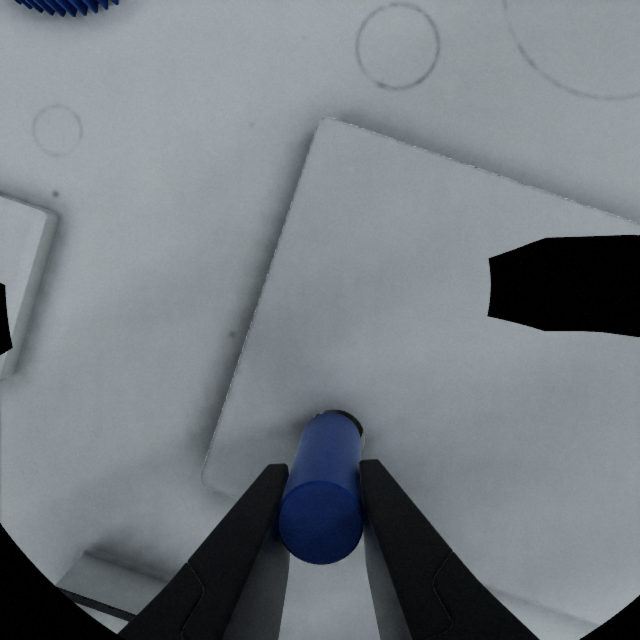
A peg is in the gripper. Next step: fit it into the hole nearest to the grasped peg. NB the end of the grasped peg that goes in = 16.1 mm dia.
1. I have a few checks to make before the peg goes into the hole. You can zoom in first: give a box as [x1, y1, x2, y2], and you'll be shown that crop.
[220, 350, 420, 550]
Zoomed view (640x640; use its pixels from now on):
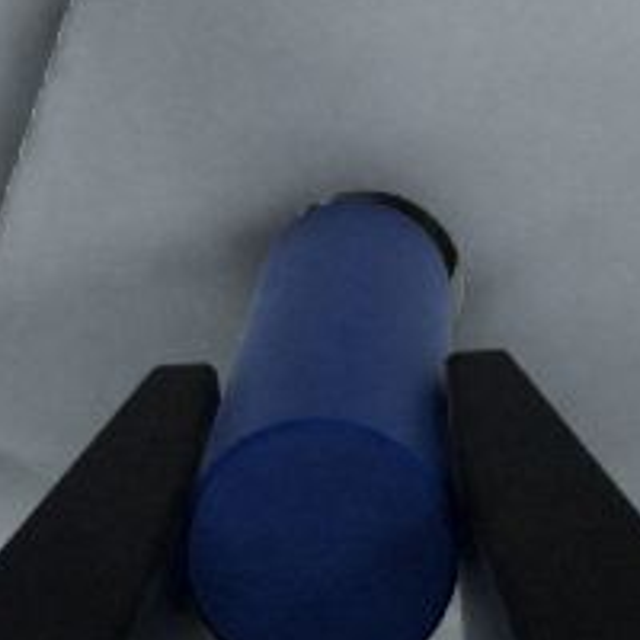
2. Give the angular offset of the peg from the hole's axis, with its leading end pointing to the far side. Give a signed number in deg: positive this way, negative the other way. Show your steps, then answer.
Leading end at [354, 291]
30 mm back along its center line: [341, 424]
If it were straight, that would be at [344, 424]
The difference has a component of 0.7 px to the far side
At about 14.33 px/mm, that's 0.7 / 14.33 = 0.0 mm
Its tail end leans asin(0.0 / 30) = 0° that way
Final answer: 0
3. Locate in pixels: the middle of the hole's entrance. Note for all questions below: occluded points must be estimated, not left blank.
[365, 288]
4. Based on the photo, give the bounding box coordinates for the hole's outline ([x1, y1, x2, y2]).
[266, 193, 463, 383]
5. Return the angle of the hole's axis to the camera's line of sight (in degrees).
17°
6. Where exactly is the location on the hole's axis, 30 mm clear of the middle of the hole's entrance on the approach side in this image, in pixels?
[358, 418]
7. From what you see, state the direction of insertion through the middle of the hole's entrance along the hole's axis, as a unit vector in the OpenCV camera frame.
[0.04, -0.09, 1.00]
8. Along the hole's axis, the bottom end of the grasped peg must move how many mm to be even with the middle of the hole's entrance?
2.4 mm
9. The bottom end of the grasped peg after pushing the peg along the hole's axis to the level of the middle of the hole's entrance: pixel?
[355, 282]
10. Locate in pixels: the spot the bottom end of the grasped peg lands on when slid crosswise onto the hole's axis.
[365, 297]
